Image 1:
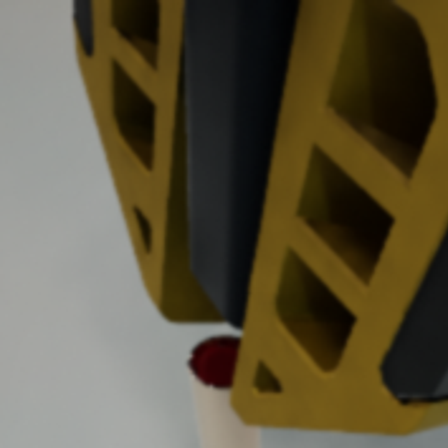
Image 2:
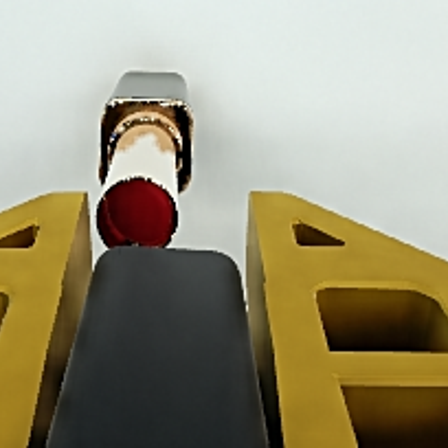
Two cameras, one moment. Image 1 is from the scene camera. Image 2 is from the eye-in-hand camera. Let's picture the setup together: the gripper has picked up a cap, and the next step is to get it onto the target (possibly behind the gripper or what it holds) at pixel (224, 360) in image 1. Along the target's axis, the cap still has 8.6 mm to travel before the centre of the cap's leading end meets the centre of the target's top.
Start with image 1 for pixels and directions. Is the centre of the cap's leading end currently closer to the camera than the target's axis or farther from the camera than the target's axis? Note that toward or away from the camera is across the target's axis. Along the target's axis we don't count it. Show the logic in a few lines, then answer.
Image 1: leading end at (262, 280), target at (224, 360)
Image 2: leading end at (164, 323), target at (136, 218)
Let g be the gap along the axis, d the offset away from image 1's camera, and s the offset to the right in image 1
s ≈ 5.2 mm
In image 1 it looks 10.1 mm out along the axis: 0.62 g + 0.79 d - 0.04 s = 10.1
In image 2 it looks 4.1 mm across the axis (right is positive): 0.93 d - 0.37 s = 4.1
Solving: g = 8.4 mm, d = 6.5 mm
So: Farther
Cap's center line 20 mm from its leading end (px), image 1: (275, 144)
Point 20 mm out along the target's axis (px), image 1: (214, 247)
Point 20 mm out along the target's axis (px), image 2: (127, 286)
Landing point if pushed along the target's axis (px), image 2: (164, 290)
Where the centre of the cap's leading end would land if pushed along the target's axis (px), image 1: (262, 323)
